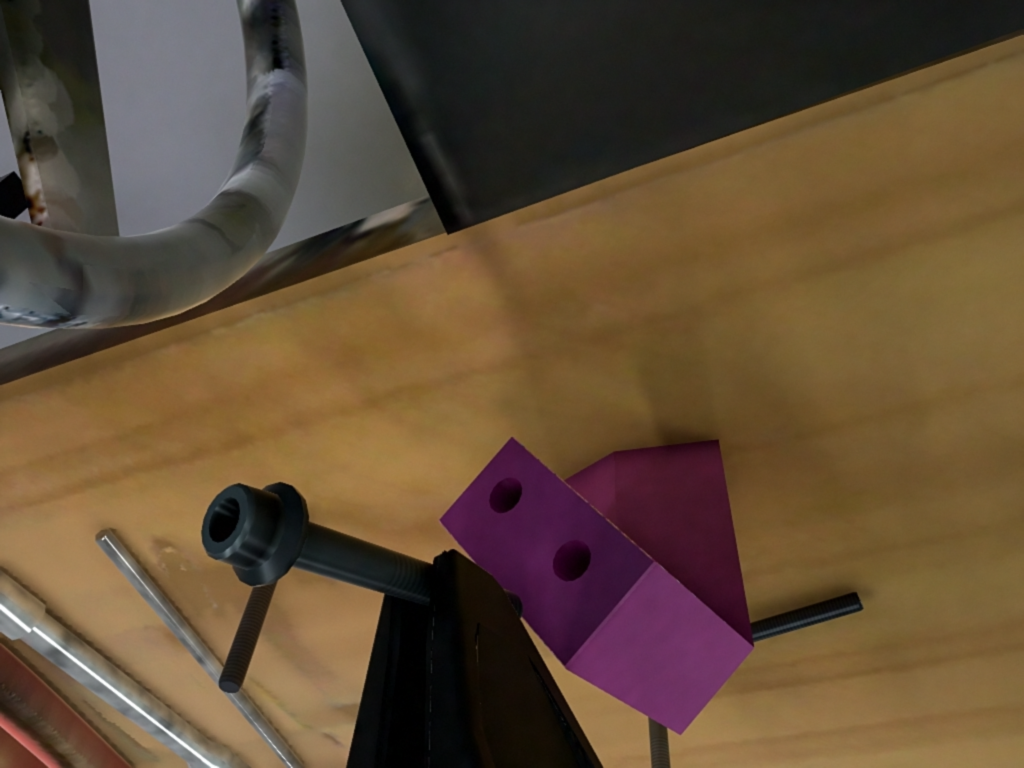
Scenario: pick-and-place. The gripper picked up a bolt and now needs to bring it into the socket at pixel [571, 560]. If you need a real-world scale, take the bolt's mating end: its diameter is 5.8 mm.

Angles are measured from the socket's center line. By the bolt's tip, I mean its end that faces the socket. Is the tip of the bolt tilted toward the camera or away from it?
away
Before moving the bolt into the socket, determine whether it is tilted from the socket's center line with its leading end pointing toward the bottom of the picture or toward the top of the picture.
Up
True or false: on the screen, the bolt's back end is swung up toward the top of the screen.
False
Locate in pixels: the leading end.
[510, 610]
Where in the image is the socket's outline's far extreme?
[556, 551]
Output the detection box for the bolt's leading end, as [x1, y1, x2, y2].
[495, 592, 525, 628]
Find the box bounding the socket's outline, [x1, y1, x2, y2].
[552, 540, 590, 581]
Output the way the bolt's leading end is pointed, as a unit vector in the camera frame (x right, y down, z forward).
[0.57, 0.38, 0.73]
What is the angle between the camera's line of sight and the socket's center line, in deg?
37.5°
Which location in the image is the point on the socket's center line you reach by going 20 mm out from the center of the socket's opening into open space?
[509, 513]
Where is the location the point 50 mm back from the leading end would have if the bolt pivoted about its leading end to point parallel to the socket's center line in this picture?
[285, 471]
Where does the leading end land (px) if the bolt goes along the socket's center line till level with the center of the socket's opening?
[544, 631]
